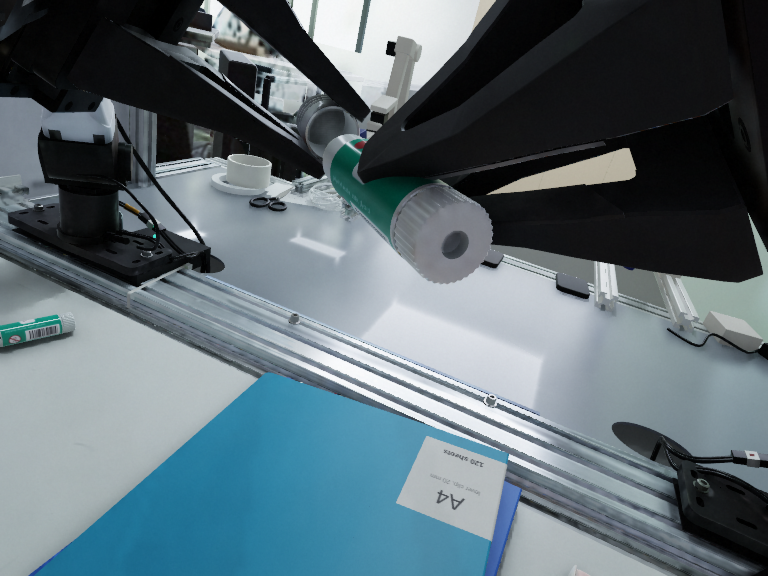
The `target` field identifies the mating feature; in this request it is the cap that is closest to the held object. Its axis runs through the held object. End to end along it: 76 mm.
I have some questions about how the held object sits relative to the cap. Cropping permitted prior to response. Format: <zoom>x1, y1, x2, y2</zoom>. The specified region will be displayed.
<zoom>290, 80, 520, 310</zoom>
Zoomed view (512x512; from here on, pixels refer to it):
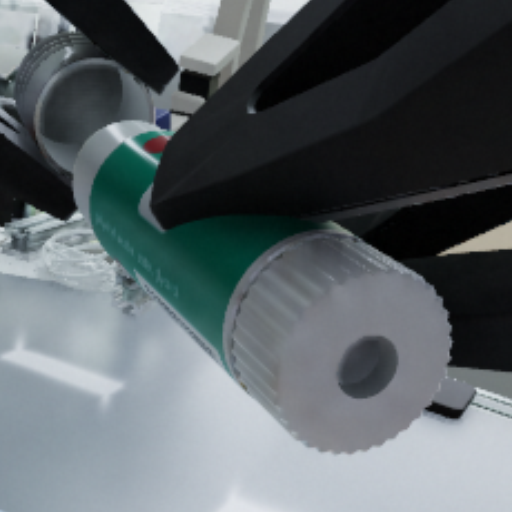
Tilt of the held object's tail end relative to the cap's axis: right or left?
Right
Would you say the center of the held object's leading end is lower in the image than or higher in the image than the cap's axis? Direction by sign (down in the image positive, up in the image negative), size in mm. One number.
4.0
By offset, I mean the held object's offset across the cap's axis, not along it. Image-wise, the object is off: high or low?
Low
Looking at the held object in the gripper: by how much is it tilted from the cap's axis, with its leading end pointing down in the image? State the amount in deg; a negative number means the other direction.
3
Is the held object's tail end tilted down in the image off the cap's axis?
No
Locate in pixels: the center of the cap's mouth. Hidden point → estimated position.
(95, 121)
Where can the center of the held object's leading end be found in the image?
(121, 174)
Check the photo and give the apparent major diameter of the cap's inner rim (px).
115
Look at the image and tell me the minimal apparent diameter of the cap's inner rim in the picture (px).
108
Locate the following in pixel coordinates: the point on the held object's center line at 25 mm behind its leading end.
(179, 220)
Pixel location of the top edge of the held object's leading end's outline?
(118, 120)
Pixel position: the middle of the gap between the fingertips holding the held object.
(217, 249)
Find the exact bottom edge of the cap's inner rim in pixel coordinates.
(98, 177)
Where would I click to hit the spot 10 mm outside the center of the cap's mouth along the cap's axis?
(109, 139)
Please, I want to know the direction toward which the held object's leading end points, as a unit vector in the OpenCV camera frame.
[-0.37, -0.45, 0.81]
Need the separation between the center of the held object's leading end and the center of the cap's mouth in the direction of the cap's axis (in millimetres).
14.8
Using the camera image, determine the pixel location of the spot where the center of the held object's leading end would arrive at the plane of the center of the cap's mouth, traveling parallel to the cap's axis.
(100, 146)
